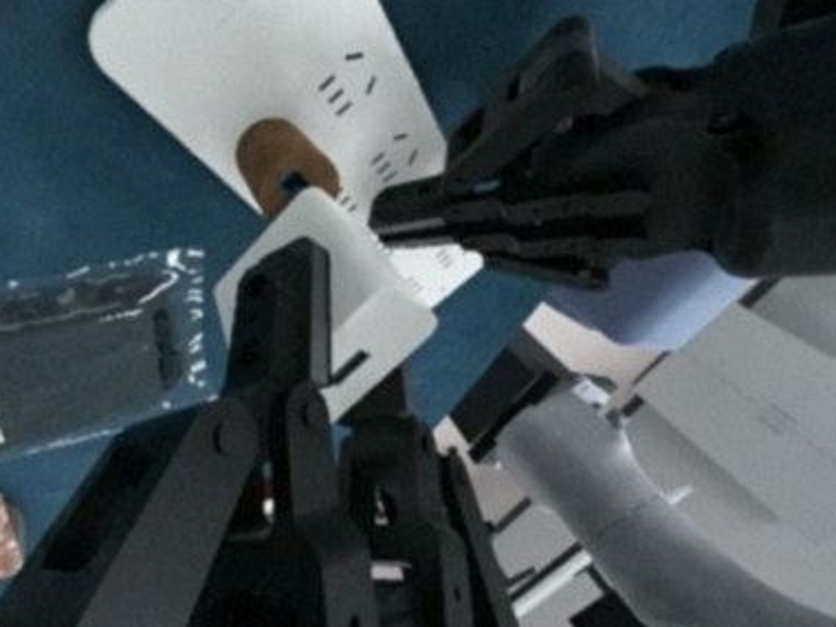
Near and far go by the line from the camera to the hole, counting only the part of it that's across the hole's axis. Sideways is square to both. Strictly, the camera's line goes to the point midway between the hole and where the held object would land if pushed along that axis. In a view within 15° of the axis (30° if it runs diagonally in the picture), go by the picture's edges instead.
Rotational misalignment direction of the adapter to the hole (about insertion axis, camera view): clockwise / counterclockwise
counterclockwise
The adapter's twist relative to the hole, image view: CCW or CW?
CCW
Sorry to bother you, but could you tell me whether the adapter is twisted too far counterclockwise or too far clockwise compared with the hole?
Counterclockwise
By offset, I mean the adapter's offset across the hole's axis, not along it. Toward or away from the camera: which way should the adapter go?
Toward the camera
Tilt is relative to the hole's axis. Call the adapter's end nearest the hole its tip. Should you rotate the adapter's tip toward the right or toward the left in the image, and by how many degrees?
Toward the left, 2°
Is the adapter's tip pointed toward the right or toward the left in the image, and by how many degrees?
Toward the right, 2°
